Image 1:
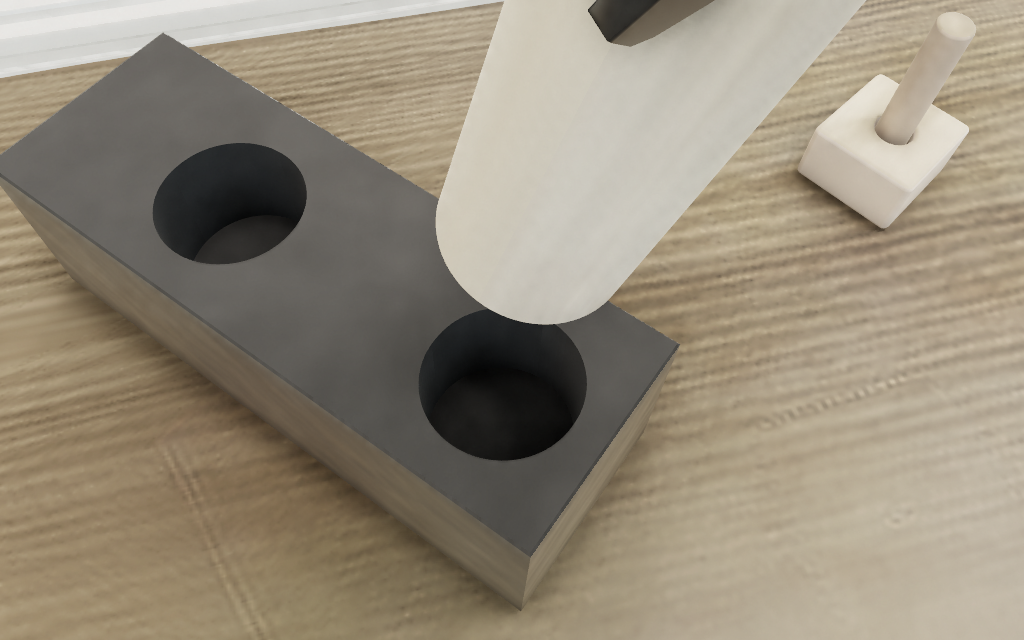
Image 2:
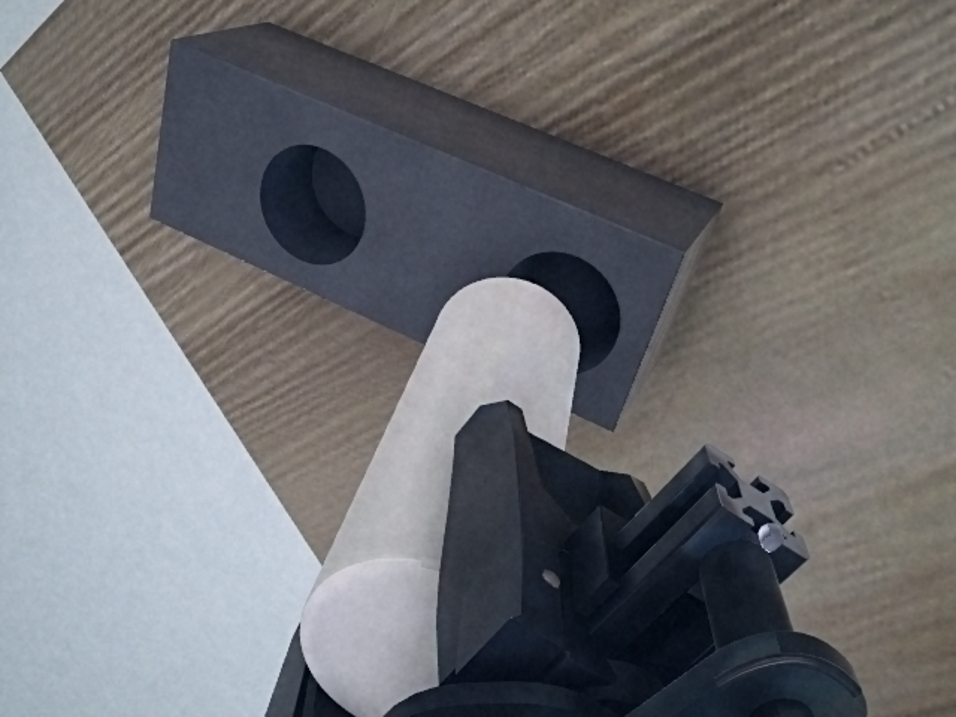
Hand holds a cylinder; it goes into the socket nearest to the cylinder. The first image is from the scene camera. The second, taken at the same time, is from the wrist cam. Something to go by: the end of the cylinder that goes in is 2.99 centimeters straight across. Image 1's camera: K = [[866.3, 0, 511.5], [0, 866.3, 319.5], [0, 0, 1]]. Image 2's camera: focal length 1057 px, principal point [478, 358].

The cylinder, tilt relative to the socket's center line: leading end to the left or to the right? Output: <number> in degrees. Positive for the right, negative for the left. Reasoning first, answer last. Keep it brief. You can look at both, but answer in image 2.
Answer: Leading end at [506, 344]
50 mm back along its center line: [464, 483]
If it were straight, that would be at [393, 456]
The difference has a component of 68.2 px to the right
At about 5.79 px/mm, that's 68.2 / 5.79 = 11.8 mm
Its back end leans asin(11.8 / 50) = 14° that way, so its leading end points to the left
Answer: -14
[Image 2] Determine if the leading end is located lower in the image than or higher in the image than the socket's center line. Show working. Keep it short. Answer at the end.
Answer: Leading end at [506, 344], socket at [557, 314]
Gap along the axis ≈ 37.5 mm
Pushed straight in, it lands at [565, 286]
Its miss has a component of 29.2 px toward the top of the picture
Scale that way ≈ 4.04 px/mm
Offset = 29.2 / 4.04 = 7.2 mm
Answer: higher
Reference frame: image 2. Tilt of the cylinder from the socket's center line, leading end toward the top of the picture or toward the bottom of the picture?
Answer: up
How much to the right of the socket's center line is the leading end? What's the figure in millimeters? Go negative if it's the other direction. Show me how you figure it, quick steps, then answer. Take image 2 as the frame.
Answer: Leading end at [506, 344], socket at [557, 314]
Gap along the axis ≈ 37.5 mm
Pushed straight in, it lands at [565, 286]
Its miss has a component of 7.1 px to the right
Scale that way ≈ 4.13 px/mm
Offset = 7.1 / 4.13 = 1.7 mm
Answer: 1.7
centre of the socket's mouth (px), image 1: [502, 380]
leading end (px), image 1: [535, 231]
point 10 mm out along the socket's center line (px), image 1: [504, 354]
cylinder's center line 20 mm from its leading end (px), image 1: [575, 159]
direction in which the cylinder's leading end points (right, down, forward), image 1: [-0.23, 0.36, 0.90]
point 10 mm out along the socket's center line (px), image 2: [543, 329]
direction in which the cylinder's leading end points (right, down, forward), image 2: [0.16, -0.45, 0.88]
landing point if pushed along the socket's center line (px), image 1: [524, 350]
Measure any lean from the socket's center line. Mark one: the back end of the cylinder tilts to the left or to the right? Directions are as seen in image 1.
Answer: right
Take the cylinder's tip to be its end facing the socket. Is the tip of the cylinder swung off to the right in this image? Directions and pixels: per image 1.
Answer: No.
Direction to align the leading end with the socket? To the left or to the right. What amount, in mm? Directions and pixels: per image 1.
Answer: left, 3.6 mm
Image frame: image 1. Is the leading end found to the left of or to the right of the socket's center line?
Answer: right
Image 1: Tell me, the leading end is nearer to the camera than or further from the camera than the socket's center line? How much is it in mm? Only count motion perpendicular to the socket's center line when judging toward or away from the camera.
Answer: further, 6.5 mm
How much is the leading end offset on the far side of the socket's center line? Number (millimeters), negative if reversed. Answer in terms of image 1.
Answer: 6.5
